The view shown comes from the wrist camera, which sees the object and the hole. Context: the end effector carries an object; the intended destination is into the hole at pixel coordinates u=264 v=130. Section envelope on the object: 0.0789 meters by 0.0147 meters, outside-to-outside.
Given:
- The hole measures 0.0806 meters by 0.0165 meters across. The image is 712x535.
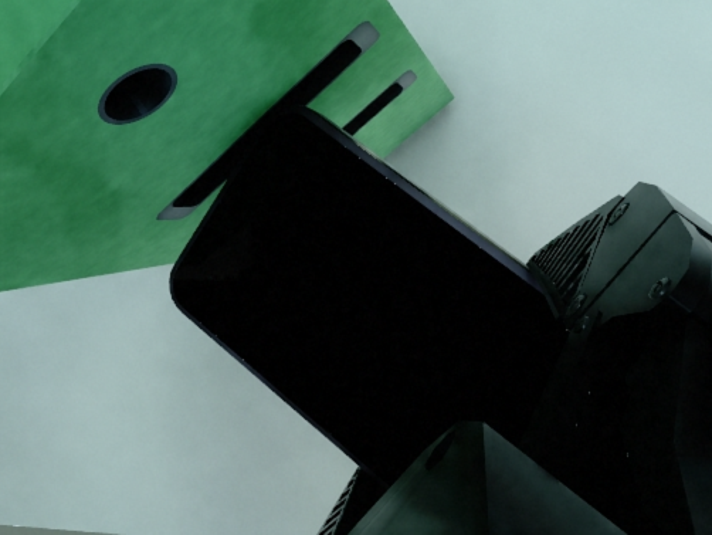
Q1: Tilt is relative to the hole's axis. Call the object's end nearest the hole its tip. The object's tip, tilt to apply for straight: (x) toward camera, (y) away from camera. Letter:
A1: x

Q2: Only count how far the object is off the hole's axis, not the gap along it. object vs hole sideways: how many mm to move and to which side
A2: 22.8 mm, right

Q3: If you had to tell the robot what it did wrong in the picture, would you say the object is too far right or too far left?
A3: I'd say it's too far left.

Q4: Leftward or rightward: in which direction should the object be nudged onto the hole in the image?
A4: Rightward

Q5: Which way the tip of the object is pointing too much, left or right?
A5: It points too much to the left.

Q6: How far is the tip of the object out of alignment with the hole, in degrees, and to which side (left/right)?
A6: 15 degrees, left

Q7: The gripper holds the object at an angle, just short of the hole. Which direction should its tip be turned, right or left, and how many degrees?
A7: Right, 15 degrees
